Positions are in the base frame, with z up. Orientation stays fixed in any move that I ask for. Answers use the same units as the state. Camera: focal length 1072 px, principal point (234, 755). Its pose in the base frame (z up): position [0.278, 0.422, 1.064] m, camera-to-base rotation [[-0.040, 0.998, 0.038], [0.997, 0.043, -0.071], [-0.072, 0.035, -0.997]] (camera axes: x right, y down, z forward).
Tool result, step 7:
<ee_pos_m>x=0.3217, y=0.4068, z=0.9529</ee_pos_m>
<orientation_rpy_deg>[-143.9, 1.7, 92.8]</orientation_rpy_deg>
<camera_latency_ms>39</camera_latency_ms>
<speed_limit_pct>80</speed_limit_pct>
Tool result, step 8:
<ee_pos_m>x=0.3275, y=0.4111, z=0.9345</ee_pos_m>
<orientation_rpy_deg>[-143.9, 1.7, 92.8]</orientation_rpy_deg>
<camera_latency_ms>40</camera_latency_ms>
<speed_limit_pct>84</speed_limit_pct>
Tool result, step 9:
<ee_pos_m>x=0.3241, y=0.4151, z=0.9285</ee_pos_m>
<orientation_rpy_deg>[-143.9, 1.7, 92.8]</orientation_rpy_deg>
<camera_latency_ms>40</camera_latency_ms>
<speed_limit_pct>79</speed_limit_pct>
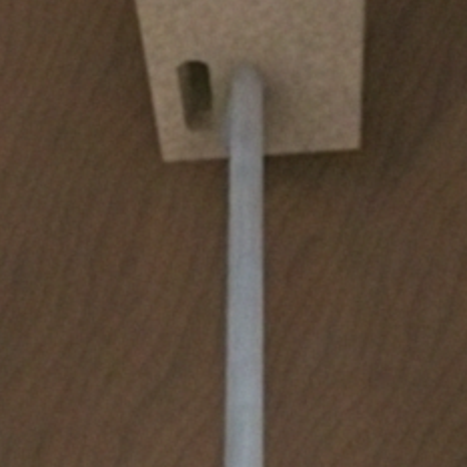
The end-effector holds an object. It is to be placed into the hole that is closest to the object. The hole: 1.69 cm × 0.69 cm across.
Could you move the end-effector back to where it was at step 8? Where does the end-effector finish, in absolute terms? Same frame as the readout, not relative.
x=0.3275, y=0.4111, z=0.9345
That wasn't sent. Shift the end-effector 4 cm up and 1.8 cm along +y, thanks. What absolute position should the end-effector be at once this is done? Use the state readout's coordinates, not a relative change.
x=0.3241, y=0.4331, z=0.9685
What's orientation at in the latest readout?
[-143.9, 1.7, 92.8]
